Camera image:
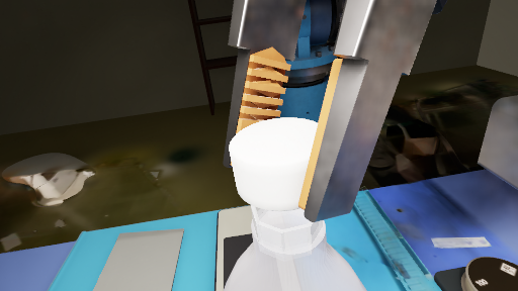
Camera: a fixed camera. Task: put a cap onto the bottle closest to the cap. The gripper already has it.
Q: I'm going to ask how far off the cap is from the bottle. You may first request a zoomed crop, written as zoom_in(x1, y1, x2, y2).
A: zoom_in(190, 100, 380, 290)
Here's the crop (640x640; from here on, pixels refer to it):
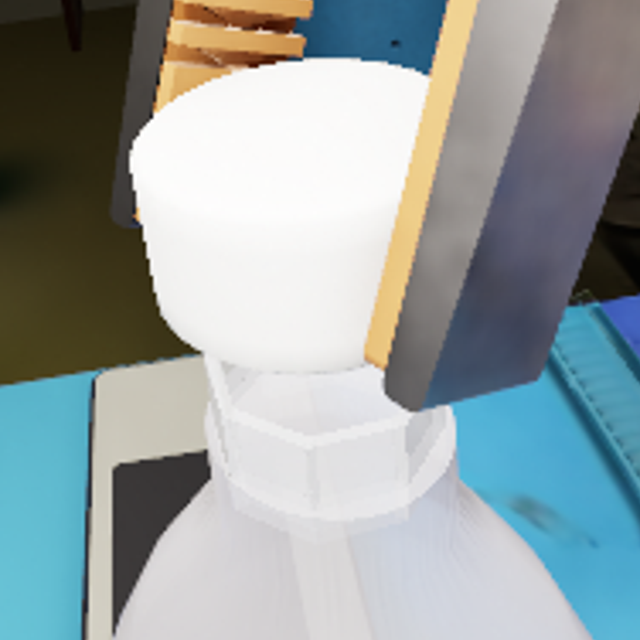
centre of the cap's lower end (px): (315, 275)
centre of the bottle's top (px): (322, 359)
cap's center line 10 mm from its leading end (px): (305, 183)
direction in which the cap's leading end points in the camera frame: [0.13, 0.88, 0.46]
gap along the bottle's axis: 12.4 mm
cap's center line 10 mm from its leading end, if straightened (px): (306, 183)
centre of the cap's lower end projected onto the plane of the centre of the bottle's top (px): (324, 377)
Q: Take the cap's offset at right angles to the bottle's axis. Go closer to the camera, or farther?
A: Farther.
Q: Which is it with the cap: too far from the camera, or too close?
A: Too close to the camera, 2.8 mm.
